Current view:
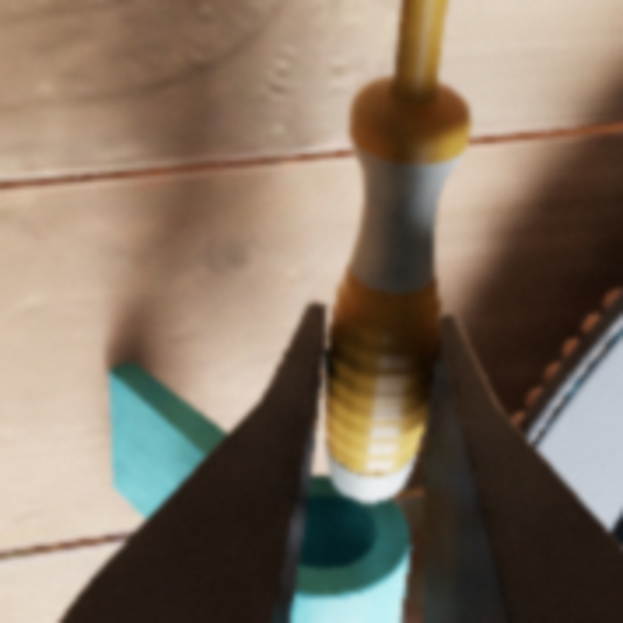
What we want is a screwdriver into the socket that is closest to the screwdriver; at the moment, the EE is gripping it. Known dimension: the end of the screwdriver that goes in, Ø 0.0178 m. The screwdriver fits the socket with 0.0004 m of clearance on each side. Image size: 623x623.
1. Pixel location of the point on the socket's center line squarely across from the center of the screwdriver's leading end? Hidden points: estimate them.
[328, 490]
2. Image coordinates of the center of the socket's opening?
[324, 530]
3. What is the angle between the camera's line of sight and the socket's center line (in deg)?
48
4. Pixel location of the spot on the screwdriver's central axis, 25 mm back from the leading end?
[379, 377]
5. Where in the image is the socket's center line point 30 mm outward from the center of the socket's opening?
[336, 390]
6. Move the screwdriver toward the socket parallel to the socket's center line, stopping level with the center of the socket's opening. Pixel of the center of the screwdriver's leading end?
[363, 517]
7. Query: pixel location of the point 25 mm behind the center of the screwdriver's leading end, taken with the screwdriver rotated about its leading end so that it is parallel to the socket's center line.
[379, 360]
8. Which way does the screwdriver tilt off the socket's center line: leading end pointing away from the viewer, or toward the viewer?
away
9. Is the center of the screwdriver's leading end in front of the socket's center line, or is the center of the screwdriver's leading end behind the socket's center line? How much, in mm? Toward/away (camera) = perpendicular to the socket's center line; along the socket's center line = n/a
4.1 mm behind
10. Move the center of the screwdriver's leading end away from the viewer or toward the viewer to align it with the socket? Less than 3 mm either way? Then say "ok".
toward
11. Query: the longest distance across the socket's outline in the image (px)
105
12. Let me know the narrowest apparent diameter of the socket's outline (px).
73
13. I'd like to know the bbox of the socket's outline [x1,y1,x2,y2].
[272, 495, 376, 568]
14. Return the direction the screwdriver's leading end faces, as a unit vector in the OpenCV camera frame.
[-0.12, 0.81, 0.58]
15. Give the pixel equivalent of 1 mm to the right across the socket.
5.6
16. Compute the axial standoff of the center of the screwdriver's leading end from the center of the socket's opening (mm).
9.0
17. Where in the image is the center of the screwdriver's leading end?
[367, 478]
